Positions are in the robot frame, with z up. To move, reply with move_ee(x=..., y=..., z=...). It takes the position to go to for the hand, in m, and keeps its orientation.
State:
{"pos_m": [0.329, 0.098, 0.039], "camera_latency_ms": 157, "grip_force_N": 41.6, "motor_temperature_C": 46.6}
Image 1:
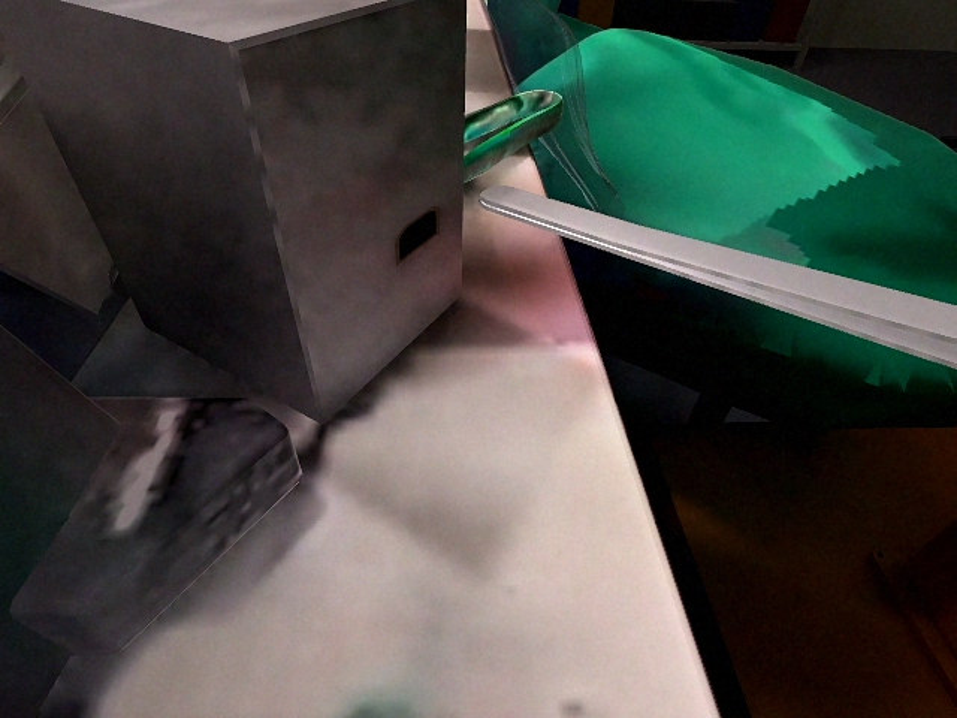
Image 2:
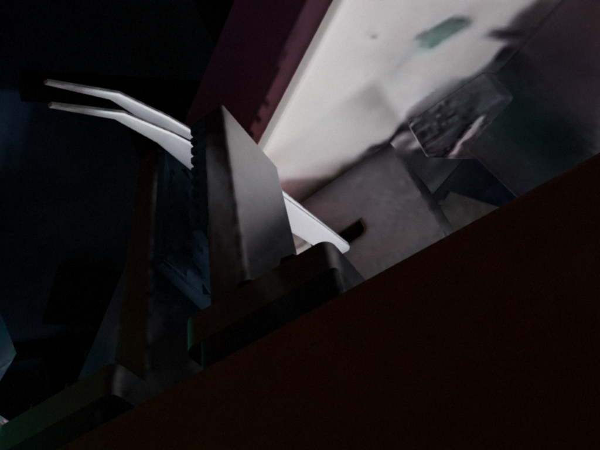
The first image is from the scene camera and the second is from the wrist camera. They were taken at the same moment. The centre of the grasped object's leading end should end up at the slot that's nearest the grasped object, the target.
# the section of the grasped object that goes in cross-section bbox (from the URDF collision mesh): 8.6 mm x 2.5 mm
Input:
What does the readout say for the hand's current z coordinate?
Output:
0.039
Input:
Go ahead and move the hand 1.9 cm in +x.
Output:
move_ee(x=0.348, y=0.098, z=0.039)
